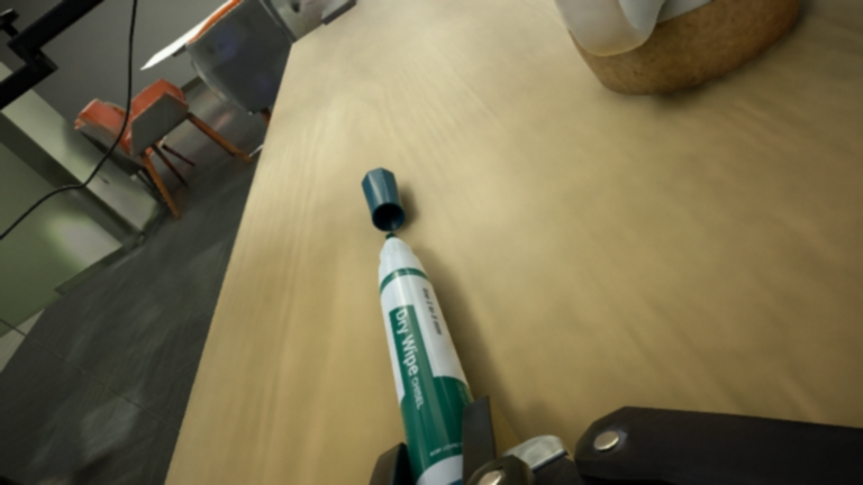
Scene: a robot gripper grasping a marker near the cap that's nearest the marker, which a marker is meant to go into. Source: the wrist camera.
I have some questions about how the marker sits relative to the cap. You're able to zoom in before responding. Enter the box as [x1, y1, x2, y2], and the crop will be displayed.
[320, 150, 440, 270]
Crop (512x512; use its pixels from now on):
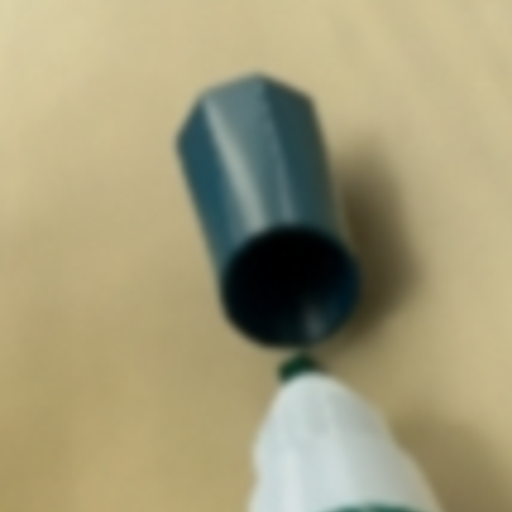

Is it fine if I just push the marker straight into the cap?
Yes. It's lined up and straight, so guide it straight in.
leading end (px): (305, 370)
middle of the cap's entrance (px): (290, 287)
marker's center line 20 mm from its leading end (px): (336, 485)
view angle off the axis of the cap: 29 deg
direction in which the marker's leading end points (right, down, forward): [-0.20, -0.50, 0.84]
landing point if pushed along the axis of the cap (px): (279, 273)
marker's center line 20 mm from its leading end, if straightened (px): (336, 487)
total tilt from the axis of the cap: 0 deg
